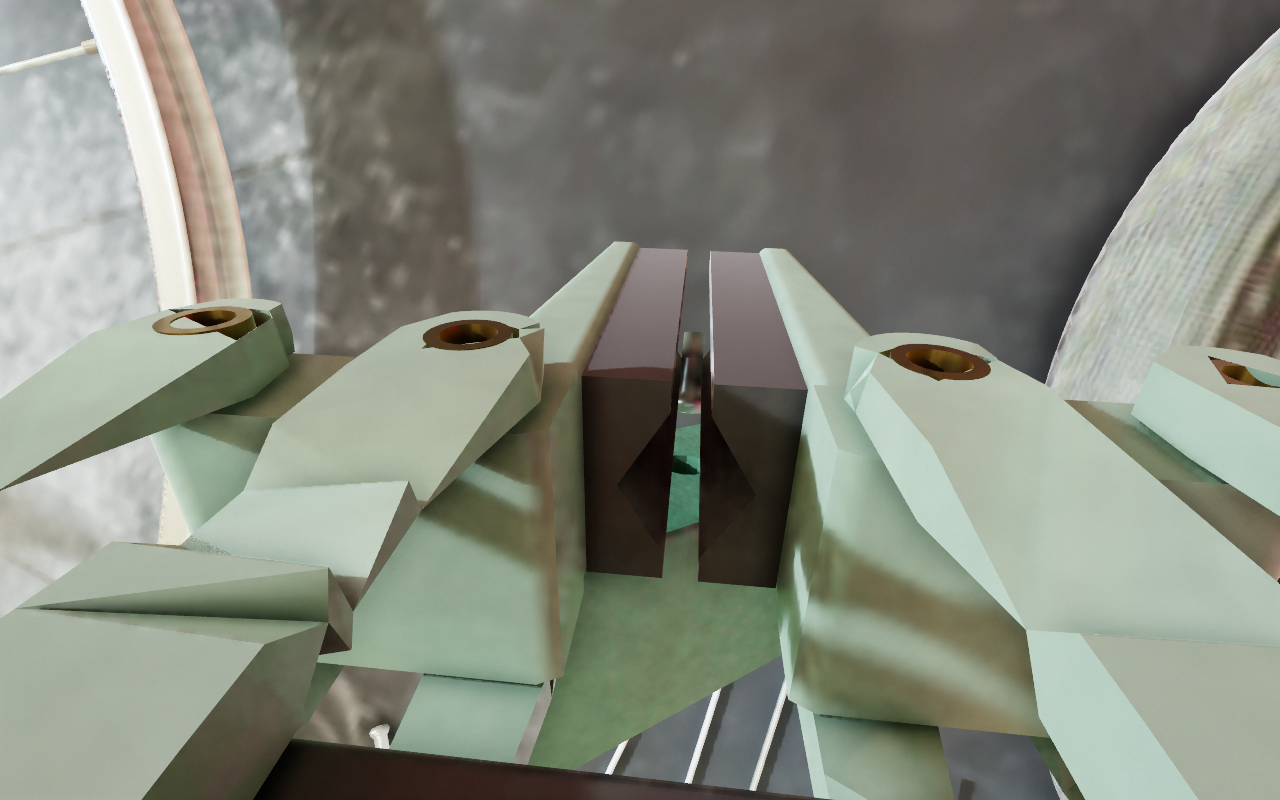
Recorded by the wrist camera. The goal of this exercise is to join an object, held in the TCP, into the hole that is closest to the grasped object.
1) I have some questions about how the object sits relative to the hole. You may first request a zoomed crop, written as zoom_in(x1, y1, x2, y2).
zoom_in(590, 290, 830, 530)
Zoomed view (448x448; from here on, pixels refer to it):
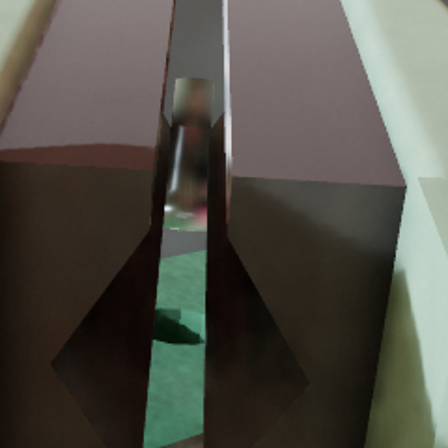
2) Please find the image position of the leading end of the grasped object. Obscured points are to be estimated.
(182, 229)
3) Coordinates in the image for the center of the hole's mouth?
(177, 326)
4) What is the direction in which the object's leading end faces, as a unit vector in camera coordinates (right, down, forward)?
[-0.09, 0.99, -0.07]
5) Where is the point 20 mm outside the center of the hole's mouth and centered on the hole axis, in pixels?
(196, 114)
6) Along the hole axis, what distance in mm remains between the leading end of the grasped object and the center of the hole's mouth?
9 mm
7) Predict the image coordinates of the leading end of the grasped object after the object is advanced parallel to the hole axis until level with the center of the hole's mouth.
(174, 325)
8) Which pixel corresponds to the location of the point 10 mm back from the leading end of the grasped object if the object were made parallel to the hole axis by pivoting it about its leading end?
(192, 121)
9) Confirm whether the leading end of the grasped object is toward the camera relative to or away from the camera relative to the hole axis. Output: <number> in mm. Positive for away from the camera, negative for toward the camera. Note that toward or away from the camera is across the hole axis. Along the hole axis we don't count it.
0
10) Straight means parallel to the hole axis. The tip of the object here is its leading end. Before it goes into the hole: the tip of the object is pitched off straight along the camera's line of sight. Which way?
Toward the lens
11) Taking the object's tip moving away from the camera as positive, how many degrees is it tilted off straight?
-21.0°
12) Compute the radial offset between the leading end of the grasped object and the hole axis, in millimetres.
0
